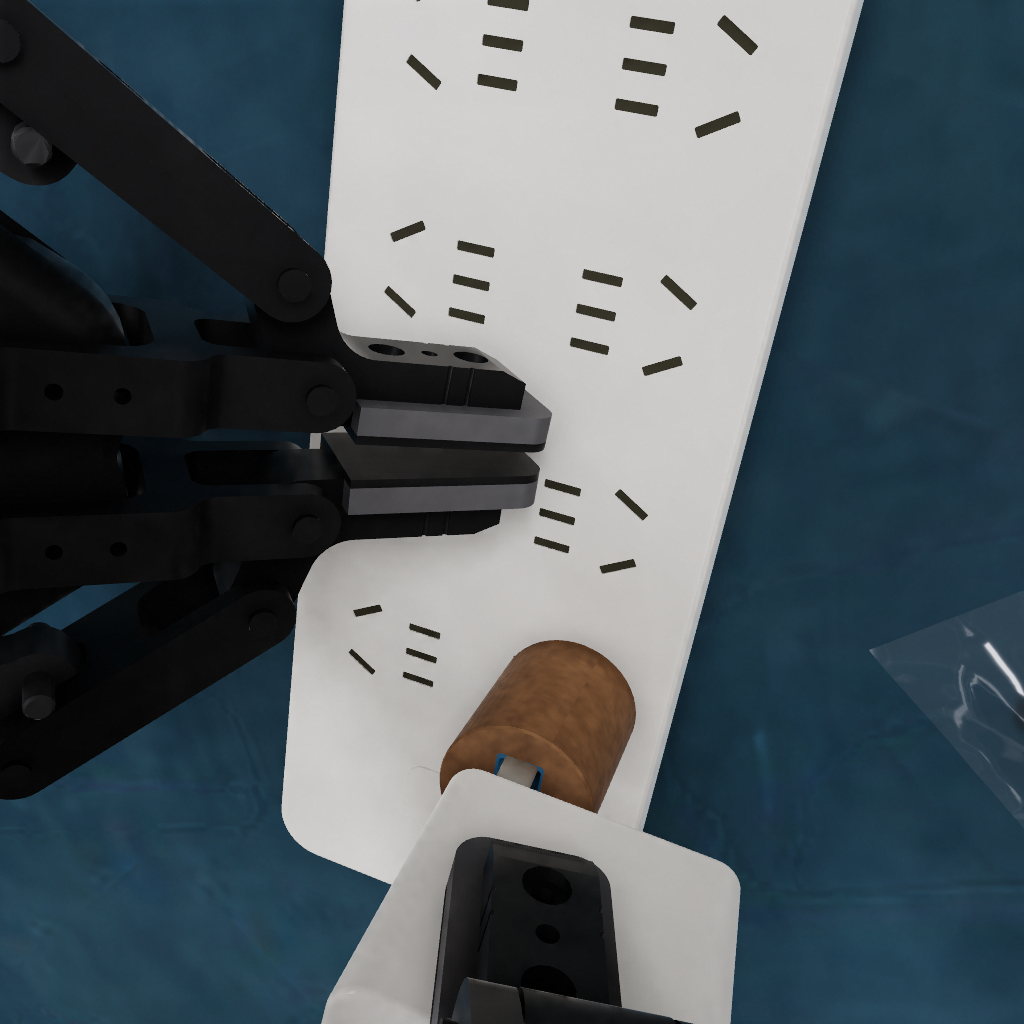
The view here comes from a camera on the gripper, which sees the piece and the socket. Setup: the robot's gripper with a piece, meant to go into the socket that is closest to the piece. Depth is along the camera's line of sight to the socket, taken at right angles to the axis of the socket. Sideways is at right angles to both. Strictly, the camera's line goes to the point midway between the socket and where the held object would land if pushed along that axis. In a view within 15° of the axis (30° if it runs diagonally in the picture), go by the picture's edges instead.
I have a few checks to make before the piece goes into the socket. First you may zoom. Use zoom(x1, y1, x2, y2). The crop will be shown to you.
zoom(420, 720, 610, 910)
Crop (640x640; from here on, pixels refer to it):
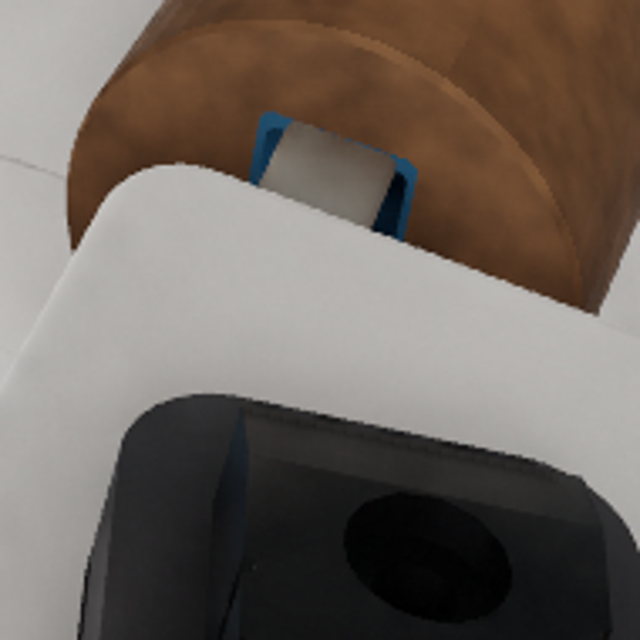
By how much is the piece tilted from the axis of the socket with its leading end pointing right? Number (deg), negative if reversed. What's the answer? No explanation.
-3
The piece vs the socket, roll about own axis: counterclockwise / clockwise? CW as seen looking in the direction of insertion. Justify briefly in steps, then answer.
Across its leading end, its midline runs from [260, 217] to [368, 258]
Matched to the socket, that would run from [260, 221] to [369, 255]
So it's rolled about 4° clockwise
Answer: Clockwise
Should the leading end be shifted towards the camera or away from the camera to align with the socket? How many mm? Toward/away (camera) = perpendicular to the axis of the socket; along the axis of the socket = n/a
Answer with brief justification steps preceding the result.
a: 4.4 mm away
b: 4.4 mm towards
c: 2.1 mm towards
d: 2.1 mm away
Leading end at [314, 238], socket at [314, 265]
Gap along the axis ≈ 3.2 mm
Pushed straight in, it lands at [333, 205]
Its miss has a component of 60.9 px towards the camera
Scale that way ≈ 13.93 px/mm
Offset = 60.9 / 13.93 = 4.4 mm
Answer: a
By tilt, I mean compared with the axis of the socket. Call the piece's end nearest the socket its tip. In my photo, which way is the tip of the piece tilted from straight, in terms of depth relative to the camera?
Away from the camera
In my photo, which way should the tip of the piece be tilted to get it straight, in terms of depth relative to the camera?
Toward the camera
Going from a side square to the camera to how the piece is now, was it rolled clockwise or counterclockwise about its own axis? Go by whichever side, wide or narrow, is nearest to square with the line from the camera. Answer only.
Counterclockwise
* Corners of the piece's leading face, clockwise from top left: [291, 113], [401, 155], [336, 359], [230, 318]
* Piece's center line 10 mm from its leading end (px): [265, 346]
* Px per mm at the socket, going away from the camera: 13.8
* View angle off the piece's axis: 37 degrees
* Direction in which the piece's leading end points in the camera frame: [0.26, -0.31, 0.91]
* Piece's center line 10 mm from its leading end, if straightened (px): [251, 349]
